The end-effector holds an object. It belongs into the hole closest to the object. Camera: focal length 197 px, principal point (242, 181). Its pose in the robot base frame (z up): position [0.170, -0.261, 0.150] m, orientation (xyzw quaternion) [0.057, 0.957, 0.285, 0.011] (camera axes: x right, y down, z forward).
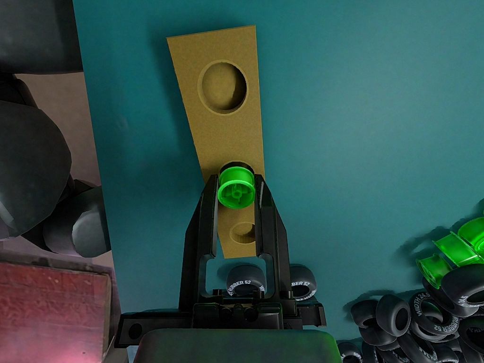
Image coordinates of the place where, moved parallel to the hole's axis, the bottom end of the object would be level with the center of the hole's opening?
(236, 179)
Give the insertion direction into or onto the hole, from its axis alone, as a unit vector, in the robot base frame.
[0.00, 0.00, -1.00]
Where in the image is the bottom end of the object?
(236, 181)
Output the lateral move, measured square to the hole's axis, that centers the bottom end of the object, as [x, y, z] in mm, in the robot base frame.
[-0.2, -1.9, 0.0]
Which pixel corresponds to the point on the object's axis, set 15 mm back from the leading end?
(236, 194)
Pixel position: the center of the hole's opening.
(236, 177)
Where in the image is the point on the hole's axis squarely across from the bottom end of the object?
(236, 178)
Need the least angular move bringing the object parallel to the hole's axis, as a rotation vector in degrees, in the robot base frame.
[6, 0, 0]
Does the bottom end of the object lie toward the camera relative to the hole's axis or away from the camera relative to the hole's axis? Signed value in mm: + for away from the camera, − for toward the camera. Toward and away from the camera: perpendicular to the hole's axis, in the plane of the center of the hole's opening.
1.9
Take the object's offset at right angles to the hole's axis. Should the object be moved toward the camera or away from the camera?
toward the camera
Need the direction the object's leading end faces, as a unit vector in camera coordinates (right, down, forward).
[-0.02, -0.62, 0.78]
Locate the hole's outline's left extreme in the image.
(218, 177)
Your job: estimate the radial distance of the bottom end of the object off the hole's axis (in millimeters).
1.9 mm
